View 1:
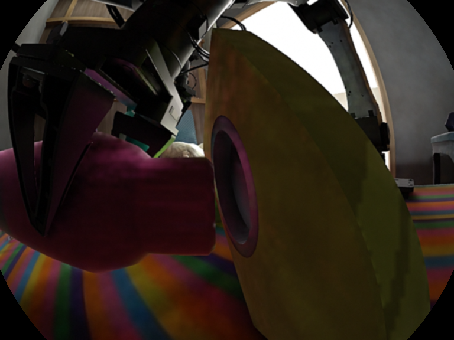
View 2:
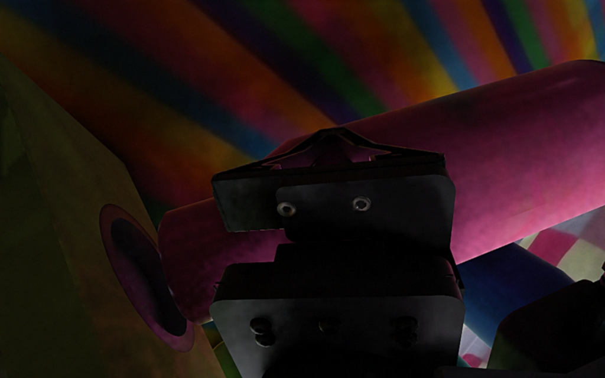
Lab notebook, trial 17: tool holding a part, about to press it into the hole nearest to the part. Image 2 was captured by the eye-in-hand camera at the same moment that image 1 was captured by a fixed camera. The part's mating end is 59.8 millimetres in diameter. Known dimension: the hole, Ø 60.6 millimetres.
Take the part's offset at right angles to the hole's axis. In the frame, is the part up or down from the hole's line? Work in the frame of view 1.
It's down from the line in the frame.
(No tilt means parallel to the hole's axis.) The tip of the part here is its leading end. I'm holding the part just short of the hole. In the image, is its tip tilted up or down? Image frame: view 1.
Down
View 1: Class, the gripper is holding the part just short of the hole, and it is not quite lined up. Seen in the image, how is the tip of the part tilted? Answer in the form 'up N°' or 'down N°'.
down 10°
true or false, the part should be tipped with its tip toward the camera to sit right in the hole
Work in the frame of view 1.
false
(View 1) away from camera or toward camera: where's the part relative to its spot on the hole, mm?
away from camera, 16.5 mm
